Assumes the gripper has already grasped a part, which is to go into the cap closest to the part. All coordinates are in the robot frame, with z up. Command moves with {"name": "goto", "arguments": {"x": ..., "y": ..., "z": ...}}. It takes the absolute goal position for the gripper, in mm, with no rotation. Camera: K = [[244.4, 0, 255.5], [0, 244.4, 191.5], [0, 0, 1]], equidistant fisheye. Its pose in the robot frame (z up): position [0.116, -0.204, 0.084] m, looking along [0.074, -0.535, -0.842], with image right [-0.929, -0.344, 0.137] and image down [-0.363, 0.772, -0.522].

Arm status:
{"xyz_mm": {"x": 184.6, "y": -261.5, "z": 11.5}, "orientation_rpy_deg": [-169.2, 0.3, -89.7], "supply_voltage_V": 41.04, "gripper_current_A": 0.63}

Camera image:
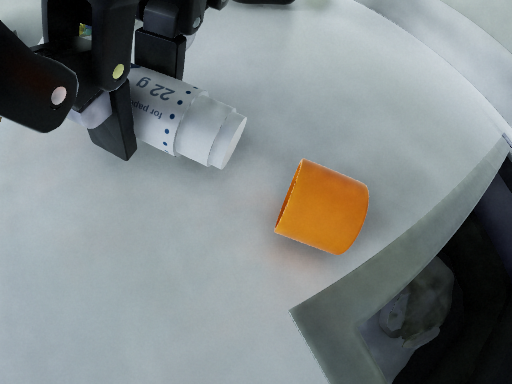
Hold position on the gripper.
{"name": "goto", "arguments": {"x": 184.6, "y": -261.5, "z": 11.5}}
